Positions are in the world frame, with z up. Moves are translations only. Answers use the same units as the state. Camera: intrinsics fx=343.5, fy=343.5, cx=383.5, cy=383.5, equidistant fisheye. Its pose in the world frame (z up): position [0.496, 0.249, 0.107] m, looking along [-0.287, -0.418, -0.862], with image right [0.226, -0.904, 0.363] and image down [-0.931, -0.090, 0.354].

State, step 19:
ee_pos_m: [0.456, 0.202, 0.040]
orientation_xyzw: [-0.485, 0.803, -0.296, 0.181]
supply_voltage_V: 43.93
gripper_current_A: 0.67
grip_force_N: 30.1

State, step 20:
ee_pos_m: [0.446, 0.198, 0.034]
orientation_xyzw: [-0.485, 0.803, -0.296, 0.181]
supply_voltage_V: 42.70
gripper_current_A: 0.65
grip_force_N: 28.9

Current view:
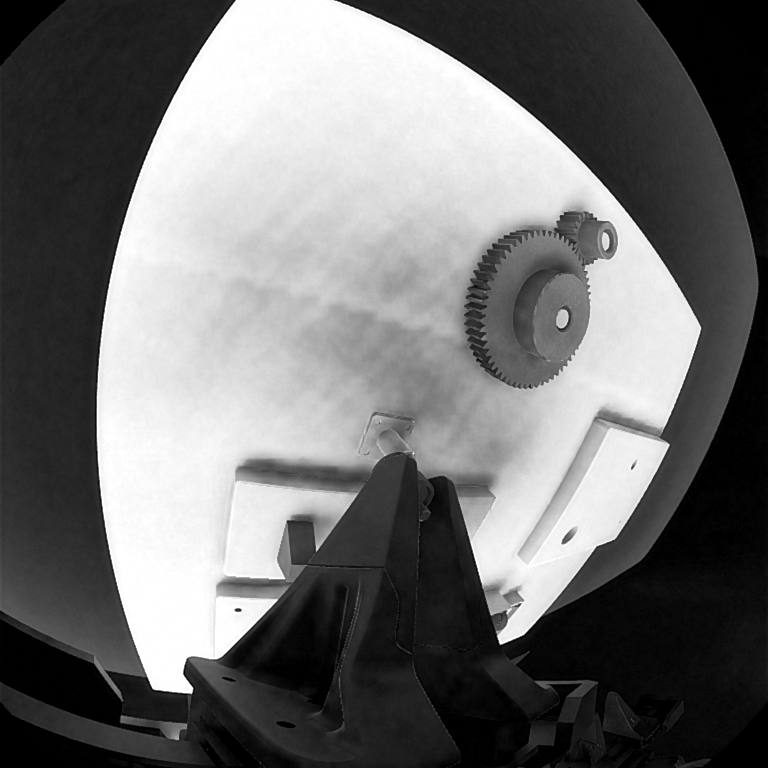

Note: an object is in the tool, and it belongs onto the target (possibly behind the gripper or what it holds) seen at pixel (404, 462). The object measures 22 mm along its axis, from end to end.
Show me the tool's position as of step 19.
[0.456, 0.202, 0.040]

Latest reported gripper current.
0.65 A

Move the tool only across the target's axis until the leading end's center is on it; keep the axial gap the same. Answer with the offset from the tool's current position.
[0.001, -0.005, 0.000]
